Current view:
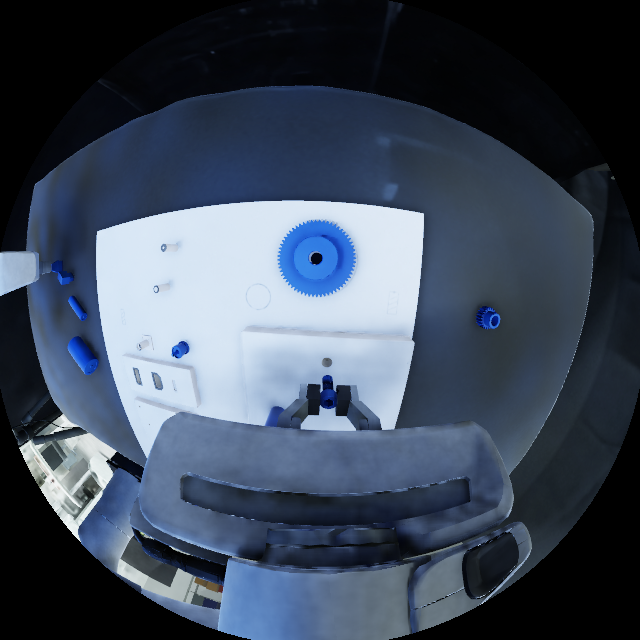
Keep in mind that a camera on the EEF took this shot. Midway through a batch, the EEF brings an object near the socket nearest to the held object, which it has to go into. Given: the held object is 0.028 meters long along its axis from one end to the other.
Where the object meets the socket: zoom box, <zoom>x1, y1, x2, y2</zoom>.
<zoom>280, 340, 380, 440</zoom>
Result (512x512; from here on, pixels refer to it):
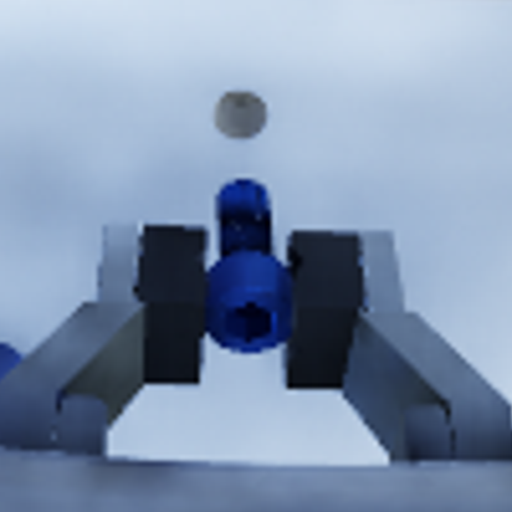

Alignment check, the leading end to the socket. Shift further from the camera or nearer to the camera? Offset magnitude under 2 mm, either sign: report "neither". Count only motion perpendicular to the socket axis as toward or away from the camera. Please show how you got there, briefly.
Leading end at (242, 196), socket at (240, 115)
Gap along the axis ≈ 14.9 mm
Pushed straight in, it lands at (243, 154)
Its miss has a component of 38.6 px further from the camera
Scale that way ≈ 5.37 px/mm
Offset = 38.6 / 5.37 = 7.2 mm
Answer: nearer

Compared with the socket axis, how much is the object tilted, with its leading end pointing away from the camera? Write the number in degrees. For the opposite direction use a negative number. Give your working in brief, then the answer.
If it were straight, the object would be seen about 29° from end-on
It's seen about 39° from end-on
Its back end leans 39 - 29 = 10° further from the camera, so its leading end points nearer to the camera
Answer: -10

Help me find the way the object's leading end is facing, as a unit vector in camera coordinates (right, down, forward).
[0.01, -0.40, 0.92]

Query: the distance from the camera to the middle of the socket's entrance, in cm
19.2 cm

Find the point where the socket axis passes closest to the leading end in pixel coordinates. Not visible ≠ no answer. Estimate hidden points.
(239, 156)
